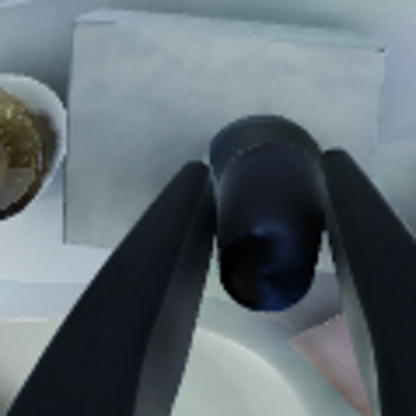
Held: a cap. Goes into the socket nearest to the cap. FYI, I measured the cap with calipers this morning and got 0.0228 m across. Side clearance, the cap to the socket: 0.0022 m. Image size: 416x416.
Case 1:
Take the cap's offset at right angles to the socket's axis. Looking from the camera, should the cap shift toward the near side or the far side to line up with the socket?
Near side
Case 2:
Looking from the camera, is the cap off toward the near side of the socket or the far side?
Far side
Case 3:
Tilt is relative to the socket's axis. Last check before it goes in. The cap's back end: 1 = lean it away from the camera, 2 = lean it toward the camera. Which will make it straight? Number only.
2
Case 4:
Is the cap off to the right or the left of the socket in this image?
The right
